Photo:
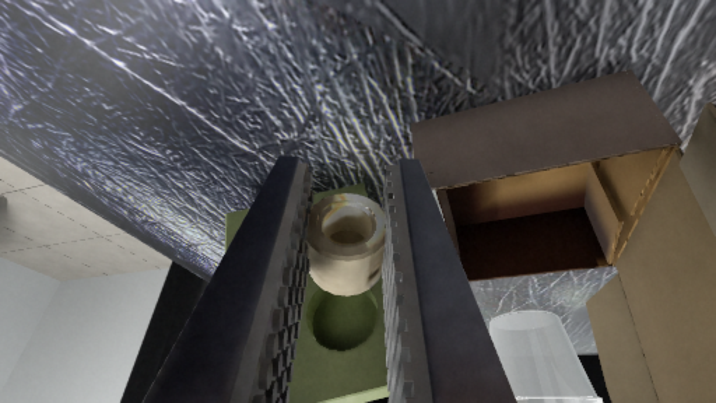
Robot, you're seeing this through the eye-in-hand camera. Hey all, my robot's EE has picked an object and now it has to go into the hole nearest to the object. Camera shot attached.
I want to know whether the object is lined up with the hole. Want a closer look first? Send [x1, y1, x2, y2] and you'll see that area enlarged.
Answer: [260, 200, 460, 400]
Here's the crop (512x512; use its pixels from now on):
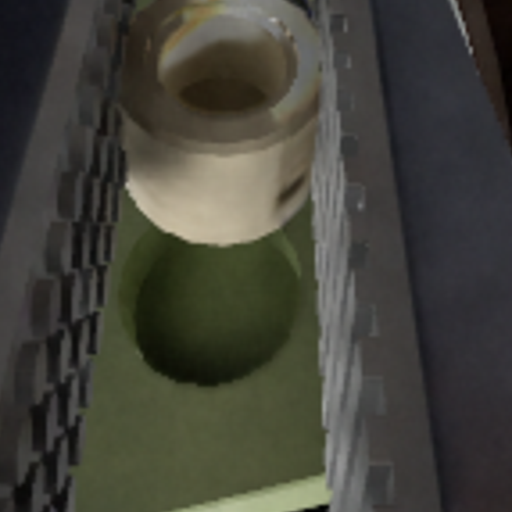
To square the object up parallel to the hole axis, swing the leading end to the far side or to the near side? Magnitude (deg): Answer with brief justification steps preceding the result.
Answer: Leading end at (220, 161)
10 mm back along its center line: (221, 101)
If it were straight, that would be at (206, 113)
The difference has a component of 7.0 px to the far side
At about 9.61 px/mm, that's 7.0 / 9.61 = 0.7 mm
Its back end leans asin(0.7 / 10) = 4° that way, so its leading end points to the near side
So: Far side, 4 degrees
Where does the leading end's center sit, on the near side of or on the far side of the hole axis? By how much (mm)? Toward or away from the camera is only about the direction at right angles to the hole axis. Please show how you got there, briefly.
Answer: Leading end at (220, 161), hole at (209, 287)
Gap along the axis ≈ 29.6 mm
Pushed straight in, it lands at (249, 263)
Its miss has a component of 8.2 px to the far side
Scale that way ≈ 7.77 px/mm
Offset = 8.2 / 7.77 = 1.1 mm
So: Far side, 1.1 mm
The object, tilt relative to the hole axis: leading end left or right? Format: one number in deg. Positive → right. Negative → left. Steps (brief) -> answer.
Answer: Leading end at (220, 161)
10 mm back along its center line: (221, 101)
If it were straight, that would be at (206, 113)
The difference has a component of 18.0 px right
At about 11.03 px/mm, that's 18.0 / 11.03 = 1.6 mm
Its back end leans asin(1.6 / 10) = 9° that way, so its leading end points left
So: -9
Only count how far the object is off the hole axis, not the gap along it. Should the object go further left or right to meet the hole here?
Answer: left
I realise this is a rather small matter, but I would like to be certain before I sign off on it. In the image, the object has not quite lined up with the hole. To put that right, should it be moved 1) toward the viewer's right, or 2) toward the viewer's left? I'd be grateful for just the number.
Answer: 2
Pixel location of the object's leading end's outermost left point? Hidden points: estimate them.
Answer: (125, 187)
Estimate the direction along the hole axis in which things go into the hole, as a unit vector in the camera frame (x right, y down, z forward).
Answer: [0.10, 0.58, 0.81]
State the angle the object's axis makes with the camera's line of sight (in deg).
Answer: 32 degrees
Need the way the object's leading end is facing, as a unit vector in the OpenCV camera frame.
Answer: [-0.03, 0.68, 0.74]
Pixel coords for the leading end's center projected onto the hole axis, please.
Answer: (169, 190)
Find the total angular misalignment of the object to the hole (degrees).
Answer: 10 degrees
